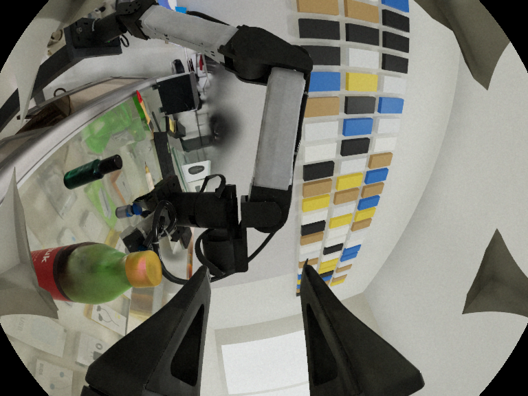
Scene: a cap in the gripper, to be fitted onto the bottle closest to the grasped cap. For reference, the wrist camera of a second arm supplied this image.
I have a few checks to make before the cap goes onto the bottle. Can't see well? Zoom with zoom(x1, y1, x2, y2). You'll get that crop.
zoom(90, 140, 190, 240)
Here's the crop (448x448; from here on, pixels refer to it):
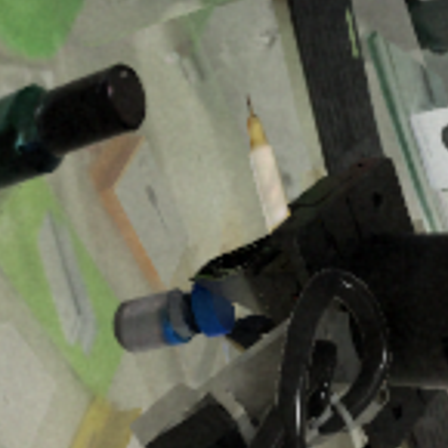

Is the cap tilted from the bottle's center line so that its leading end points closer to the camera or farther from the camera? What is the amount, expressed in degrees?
7 degrees closer

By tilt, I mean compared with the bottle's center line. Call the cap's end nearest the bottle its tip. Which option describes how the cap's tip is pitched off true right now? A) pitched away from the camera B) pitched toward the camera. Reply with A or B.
B

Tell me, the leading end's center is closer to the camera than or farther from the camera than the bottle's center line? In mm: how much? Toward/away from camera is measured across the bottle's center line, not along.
Unclear from this view: somewhere between 6.0 mm closer and 6.0 mm farther. A closer look or another angle would help.

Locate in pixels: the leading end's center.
(204, 309)

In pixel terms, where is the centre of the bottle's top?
(192, 313)

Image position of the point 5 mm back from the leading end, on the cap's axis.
(214, 306)

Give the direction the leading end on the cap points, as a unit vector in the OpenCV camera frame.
[-0.95, 0.23, -0.20]

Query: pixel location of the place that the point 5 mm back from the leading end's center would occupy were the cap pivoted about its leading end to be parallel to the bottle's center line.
(213, 306)

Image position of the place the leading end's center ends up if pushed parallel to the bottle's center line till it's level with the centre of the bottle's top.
(189, 312)

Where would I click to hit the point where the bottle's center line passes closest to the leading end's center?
(208, 309)
